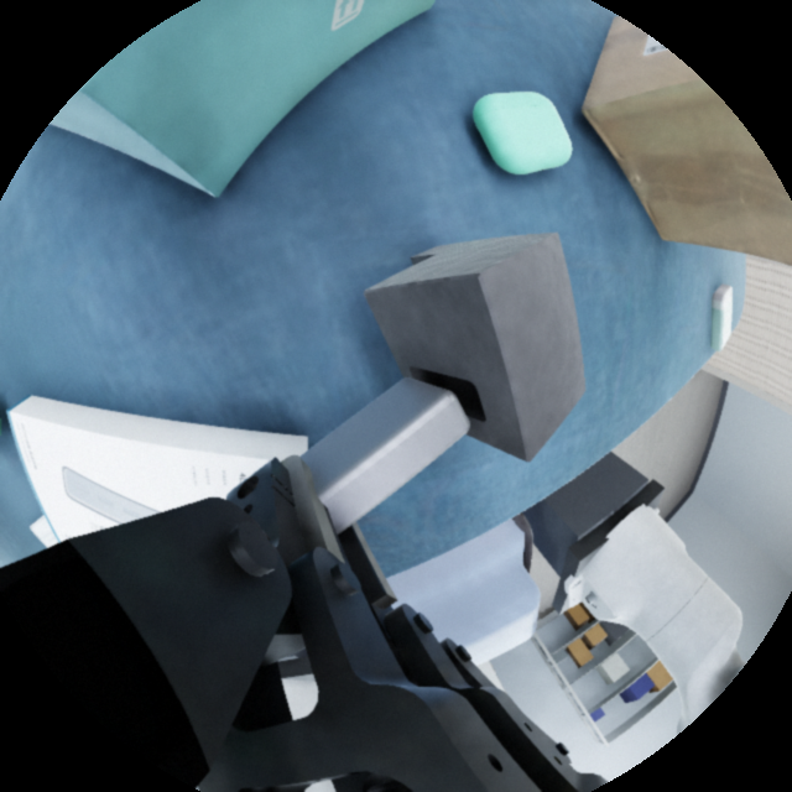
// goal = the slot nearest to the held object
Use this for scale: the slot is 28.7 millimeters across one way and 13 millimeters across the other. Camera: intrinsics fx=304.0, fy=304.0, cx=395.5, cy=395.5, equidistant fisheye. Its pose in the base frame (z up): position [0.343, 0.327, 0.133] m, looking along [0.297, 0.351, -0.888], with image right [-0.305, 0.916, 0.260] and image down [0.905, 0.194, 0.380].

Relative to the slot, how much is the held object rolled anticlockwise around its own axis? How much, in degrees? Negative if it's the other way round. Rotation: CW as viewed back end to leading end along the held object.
7.0

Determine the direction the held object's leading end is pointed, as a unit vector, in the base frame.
[-0.72, 0.67, -0.20]

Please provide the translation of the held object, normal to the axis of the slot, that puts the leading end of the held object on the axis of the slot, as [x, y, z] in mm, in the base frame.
[0.0, -0.1, -0.2]

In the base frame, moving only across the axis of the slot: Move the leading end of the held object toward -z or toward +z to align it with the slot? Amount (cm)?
0.02 cm -z

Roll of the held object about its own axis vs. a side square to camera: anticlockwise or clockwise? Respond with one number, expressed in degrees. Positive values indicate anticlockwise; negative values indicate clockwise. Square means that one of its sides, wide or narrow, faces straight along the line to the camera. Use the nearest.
-27.3

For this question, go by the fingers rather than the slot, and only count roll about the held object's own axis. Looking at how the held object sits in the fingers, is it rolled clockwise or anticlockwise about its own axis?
anticlockwise

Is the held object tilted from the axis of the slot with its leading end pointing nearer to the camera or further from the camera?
nearer

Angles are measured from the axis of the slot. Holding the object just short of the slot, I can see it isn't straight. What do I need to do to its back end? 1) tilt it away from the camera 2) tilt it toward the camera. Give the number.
2
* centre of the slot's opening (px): (444,391)
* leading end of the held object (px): (437,398)
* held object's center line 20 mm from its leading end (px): (380,443)
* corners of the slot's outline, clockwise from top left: (407,365), (474,382), (487,423), (422,398)
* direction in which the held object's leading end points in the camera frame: [0.78, -0.59, 0.20]
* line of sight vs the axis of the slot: 63.4 deg
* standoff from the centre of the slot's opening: 0.29 cm
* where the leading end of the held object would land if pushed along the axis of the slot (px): (444,392)
